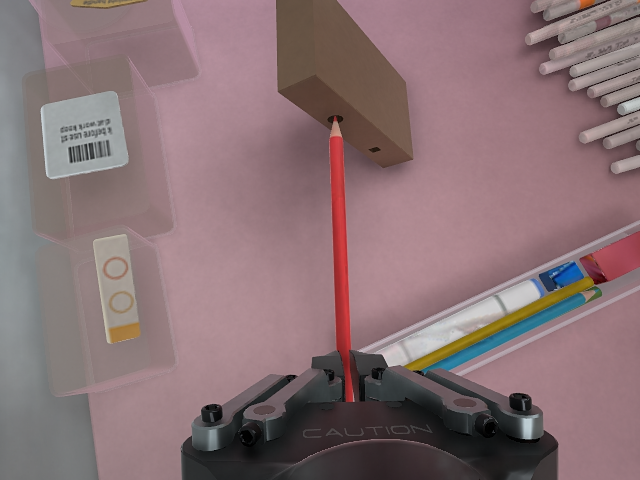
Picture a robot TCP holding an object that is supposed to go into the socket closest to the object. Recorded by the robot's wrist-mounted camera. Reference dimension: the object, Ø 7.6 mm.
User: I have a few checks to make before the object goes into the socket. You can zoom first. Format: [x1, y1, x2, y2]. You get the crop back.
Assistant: [310, 70, 410, 170]
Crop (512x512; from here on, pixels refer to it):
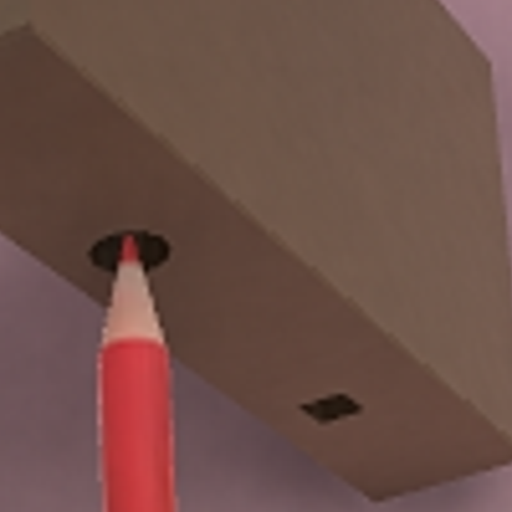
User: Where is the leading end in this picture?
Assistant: (129, 237)
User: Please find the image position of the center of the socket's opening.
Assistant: (130, 253)
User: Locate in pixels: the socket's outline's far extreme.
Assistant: (131, 274)
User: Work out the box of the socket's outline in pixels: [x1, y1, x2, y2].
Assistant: [89, 231, 170, 273]
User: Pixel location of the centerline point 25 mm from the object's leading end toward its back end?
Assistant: (137, 457)
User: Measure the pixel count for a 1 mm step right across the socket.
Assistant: 9.1
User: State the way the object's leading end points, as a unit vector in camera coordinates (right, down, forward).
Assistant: [-0.03, -0.98, 0.19]
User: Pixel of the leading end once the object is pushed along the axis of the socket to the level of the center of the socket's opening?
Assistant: (128, 221)
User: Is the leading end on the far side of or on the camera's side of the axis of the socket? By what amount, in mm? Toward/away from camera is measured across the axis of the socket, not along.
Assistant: Camera's side, 6.7 mm
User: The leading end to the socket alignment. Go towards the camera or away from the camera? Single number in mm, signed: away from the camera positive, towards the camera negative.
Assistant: 6.7
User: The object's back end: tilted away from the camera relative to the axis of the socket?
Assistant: Yes
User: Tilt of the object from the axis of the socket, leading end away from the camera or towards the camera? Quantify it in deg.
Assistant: Towards, 4 degrees
